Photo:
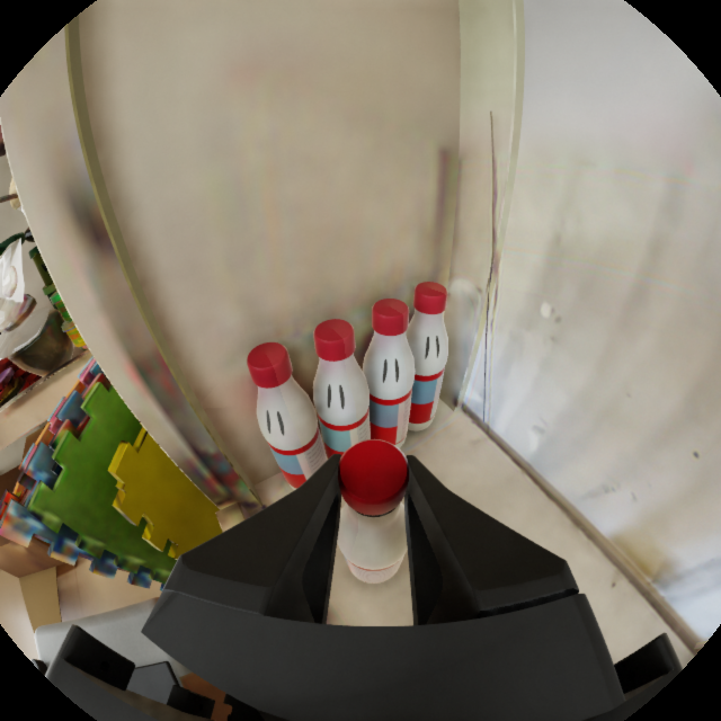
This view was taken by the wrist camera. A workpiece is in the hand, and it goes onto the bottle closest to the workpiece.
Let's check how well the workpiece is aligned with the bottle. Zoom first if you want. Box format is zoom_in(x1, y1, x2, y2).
zoom_in(300, 430, 420, 550)
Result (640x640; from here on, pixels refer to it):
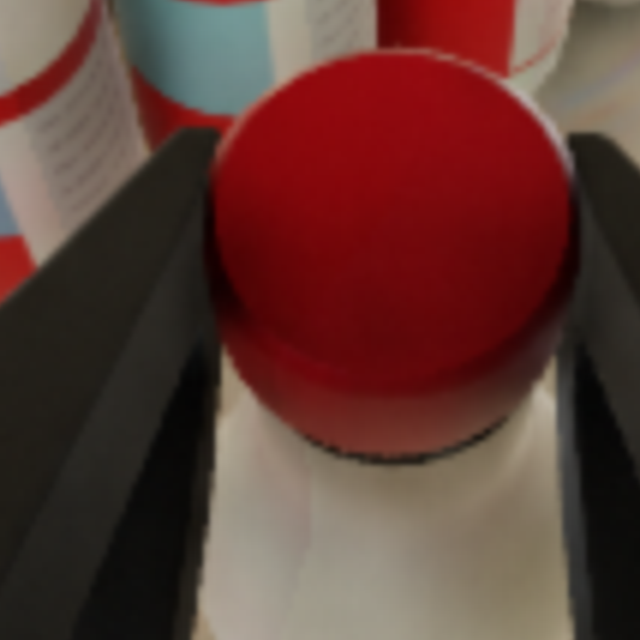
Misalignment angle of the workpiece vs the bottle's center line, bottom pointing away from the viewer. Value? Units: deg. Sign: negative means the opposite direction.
5
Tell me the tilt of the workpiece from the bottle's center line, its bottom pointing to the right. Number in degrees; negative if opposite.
-1
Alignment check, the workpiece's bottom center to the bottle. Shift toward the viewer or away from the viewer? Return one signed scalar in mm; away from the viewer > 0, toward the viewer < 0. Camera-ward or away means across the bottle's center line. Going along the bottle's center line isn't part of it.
-2
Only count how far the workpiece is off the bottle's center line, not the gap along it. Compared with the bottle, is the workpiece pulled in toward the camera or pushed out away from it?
Pushed out
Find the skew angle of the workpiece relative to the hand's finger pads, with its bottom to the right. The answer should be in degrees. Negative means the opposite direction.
0
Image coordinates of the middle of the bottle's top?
[395, 326]
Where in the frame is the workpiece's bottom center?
[390, 285]
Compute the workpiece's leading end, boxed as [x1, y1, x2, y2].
[211, 125, 569, 456]
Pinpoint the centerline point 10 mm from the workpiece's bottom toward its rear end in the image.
[391, 233]
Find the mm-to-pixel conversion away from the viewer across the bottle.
12.7
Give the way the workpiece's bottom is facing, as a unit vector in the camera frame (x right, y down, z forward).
[0.03, 0.68, 0.73]
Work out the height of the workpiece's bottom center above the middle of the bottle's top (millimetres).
3 mm
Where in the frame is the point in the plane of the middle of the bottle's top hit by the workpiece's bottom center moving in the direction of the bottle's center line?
[391, 300]
